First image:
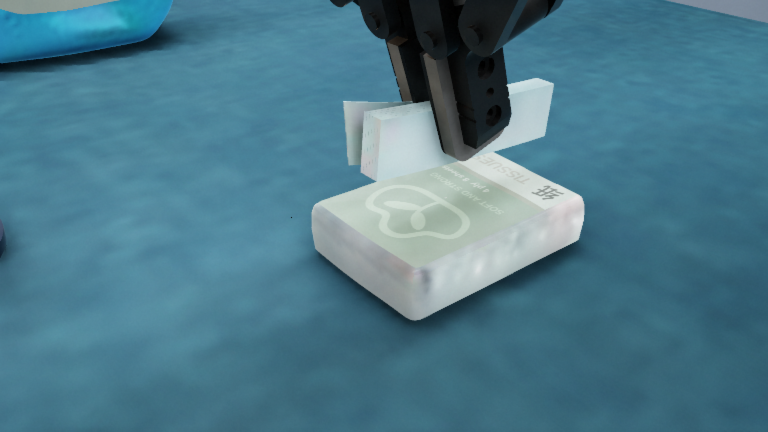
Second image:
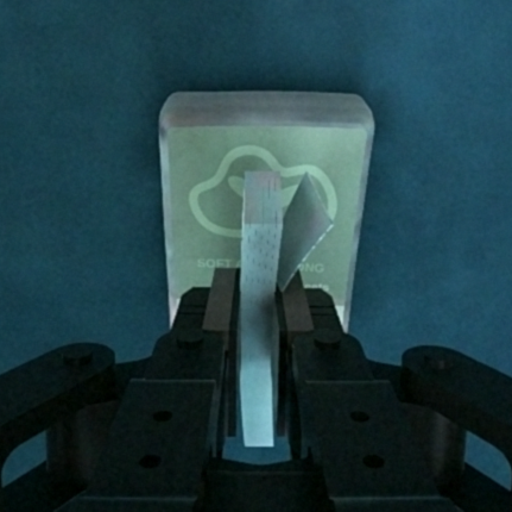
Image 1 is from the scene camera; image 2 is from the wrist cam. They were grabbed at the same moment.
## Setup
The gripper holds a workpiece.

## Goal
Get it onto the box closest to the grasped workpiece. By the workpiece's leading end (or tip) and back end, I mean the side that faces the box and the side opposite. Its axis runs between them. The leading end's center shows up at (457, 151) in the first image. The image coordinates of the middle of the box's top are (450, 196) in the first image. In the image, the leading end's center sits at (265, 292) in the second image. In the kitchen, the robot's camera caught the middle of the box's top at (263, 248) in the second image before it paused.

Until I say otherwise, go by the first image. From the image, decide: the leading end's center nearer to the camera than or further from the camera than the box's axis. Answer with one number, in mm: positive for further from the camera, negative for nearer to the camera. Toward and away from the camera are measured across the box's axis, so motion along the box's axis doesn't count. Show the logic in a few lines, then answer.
The first image: leading end at (457, 151), box at (450, 196)
The second image: leading end at (265, 292), box at (263, 248)
Let g be the gap along the axis, d the offset away from the first image's camera, and s the offset to the right in the first image
s ≈ 1.5 mm
In the first image it looks 14.5 mm out along the axis: 0.88 g + 0.48 d = 14.5
In the second image it looks 0.2 mm across the axis (right is positive): 0.69 d - 0.73 s = 0.2
Solving: g = 15.5 mm, d = 1.9 mm
=> 1.9
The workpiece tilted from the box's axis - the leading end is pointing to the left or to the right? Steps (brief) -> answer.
Leading end at (457, 151)
10 mm back along its center line: (460, 122)
If it were straight, that would be at (459, 122)
The difference has a component of 1.9 px to the right
At about 3.18 px/mm, that's 1.9 / 3.18 = 0.6 mm
Its back end leans asin(0.6 / 10) = 3° that way, so its leading end points to the left
=> left
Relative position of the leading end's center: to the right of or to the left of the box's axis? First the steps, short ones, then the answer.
Leading end at (457, 151), box at (450, 196)
Gap along the axis ≈ 15.6 mm
Pushed straight on, it lands at (455, 194)
Its miss has a component of 4.4 px to the right
Scale that way ≈ 3.02 px/mm
Offset = 4.4 / 3.02 = 1.5 mm
=> right
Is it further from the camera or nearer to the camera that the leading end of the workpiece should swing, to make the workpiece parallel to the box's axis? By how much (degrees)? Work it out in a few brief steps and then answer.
Leading end at (457, 151)
10 mm back along its center line: (460, 122)
If it were straight, that would be at (459, 122)
The difference has a component of 0.7 px further from the camera
At about 1.23 px/mm, that's 0.7 / 1.23 = 0.6 mm
Its back end leans asin(0.6 / 10) = 3° that way, so its leading end points nearer to the camera
=> further, 3°
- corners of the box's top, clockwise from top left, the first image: (315, 201), (477, 143), (582, 191), (414, 268)
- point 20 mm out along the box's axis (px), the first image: (453, 141)
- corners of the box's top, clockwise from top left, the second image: (164, 124), (368, 127), (343, 348), (177, 347)
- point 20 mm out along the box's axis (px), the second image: (264, 296)
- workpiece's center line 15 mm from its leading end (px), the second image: (266, 337)
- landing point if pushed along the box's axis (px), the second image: (264, 255)
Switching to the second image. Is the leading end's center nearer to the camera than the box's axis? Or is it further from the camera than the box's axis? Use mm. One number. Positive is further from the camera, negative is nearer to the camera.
2.3
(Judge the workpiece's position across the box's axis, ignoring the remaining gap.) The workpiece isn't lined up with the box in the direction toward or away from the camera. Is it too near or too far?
Too far
